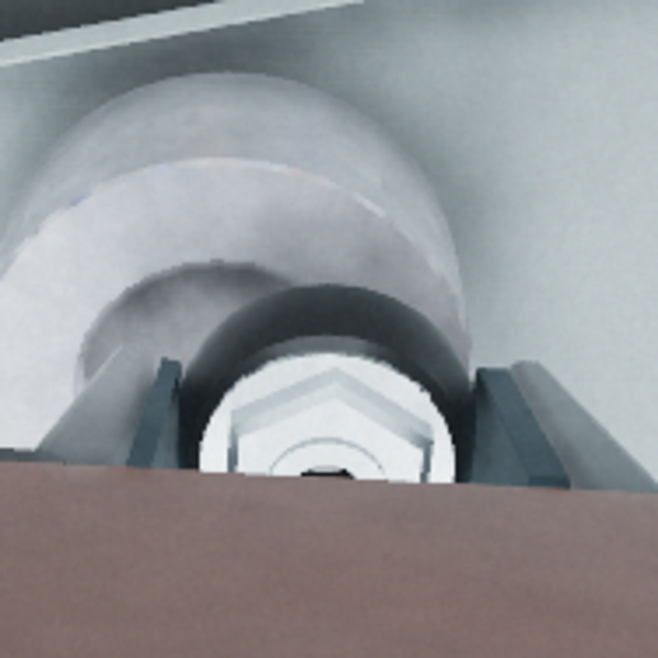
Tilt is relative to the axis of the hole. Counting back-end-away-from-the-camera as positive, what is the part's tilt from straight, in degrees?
-3 degrees
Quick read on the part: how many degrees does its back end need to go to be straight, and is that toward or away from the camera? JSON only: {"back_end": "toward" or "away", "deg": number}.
{"back_end": "away", "deg": 3}
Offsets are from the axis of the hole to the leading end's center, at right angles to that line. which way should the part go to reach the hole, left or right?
left
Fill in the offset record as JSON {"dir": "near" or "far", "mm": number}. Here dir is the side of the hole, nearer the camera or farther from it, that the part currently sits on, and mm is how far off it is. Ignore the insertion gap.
{"dir": "near", "mm": 5.3}
